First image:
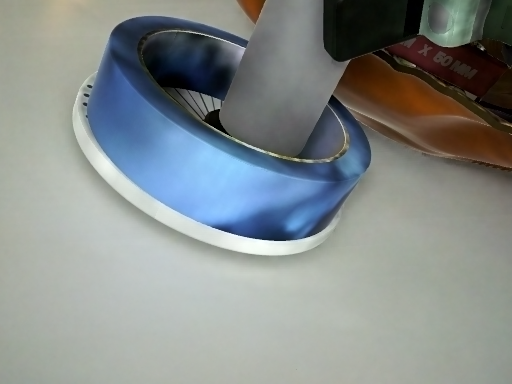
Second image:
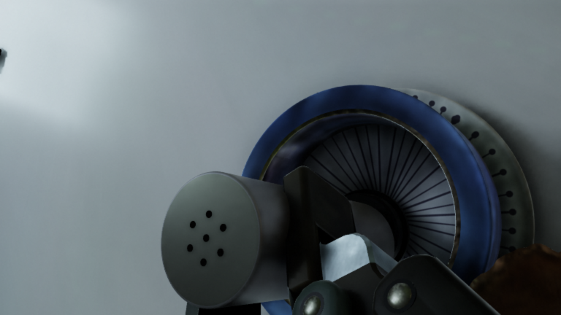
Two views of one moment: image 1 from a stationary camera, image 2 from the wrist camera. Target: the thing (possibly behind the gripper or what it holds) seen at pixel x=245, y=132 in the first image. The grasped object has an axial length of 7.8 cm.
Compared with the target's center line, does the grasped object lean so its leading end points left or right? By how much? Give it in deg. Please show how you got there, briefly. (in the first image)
Leading end at (261, 129)
30 mm back along its center line: (297, 53)
If it were straight, that would be at (302, 53)
The difference has a component of 4.5 px left
At about 3.15 px/mm, that's 4.5 / 3.15 = 1.4 mm
Its tail end leans asin(1.4 / 30) = 3° that way, so its leading end points right
Answer: 3° right
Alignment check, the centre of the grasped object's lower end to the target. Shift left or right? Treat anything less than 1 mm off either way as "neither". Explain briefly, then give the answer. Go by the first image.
Leading end at (261, 129), target at (245, 132)
Gap along the axis ≈ 3.9 mm
Pushed straight on, it lands at (257, 137)
Its miss has a component of 12.9 px right
Scale that way ≈ 2.87 px/mm
Offset = 12.9 / 2.87 = 4.5 mm
Answer: left
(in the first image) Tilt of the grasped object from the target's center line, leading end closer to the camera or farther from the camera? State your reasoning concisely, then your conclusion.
Leading end at (261, 129)
30 mm back along its center line: (297, 53)
If it were straight, that would be at (302, 53)
The difference has a component of 1.7 px closer to the camera
At about 0.91 px/mm, that's 1.7 / 0.91 = 1.9 mm
Its tail end leans asin(1.9 / 30) = 4° that way, so its leading end points farther from the camera
Answer: farther
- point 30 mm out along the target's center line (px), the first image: (284, 57)
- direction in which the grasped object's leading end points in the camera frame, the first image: [-0.37, 0.74, 0.56]
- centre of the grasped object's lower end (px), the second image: (353, 245)
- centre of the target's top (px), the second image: (358, 232)
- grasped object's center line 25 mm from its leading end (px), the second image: (319, 243)
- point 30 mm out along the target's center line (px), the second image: (323, 234)
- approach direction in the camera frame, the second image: [0.52, 0.12, 0.85]
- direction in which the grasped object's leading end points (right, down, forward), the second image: [0.56, 0.17, 0.81]
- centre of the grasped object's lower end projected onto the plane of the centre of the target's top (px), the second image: (357, 244)
